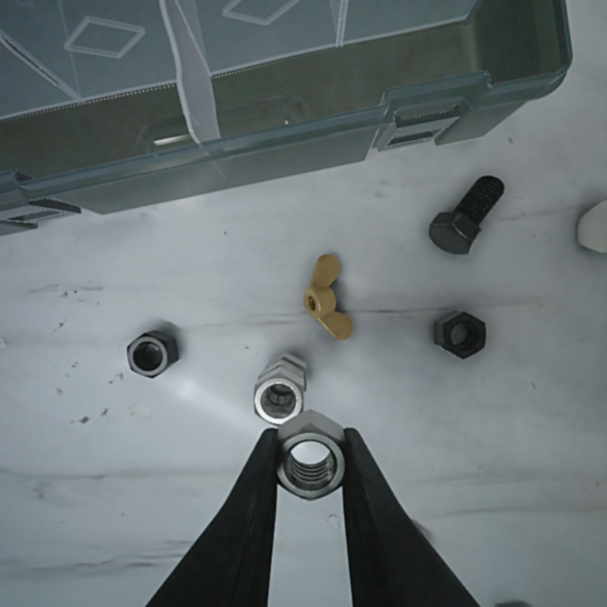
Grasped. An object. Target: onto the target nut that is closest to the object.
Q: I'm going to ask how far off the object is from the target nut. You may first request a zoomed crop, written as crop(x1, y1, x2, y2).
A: crop(180, 320, 380, 520)
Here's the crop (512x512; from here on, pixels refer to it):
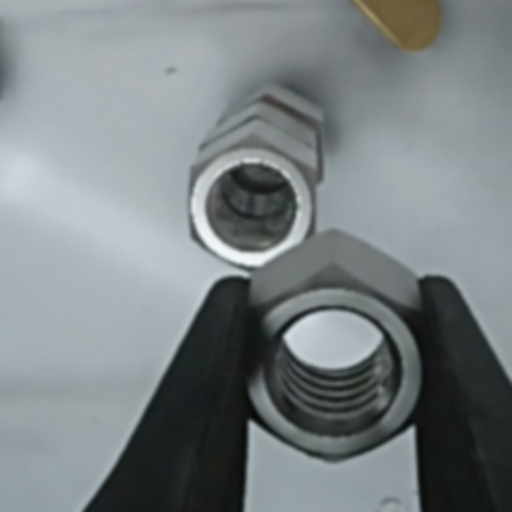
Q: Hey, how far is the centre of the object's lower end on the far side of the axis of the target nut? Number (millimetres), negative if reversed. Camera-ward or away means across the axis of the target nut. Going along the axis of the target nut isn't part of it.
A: 0.4
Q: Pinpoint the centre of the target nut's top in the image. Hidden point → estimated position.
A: [250, 207]
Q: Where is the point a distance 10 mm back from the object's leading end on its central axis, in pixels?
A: [333, 361]
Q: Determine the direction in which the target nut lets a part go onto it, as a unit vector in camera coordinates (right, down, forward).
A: [0.02, -0.06, 1.00]
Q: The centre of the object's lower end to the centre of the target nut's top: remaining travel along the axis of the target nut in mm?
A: 30.8 mm
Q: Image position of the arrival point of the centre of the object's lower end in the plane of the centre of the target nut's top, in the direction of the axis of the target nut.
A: [332, 220]
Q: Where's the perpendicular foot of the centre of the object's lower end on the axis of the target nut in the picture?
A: [226, 297]
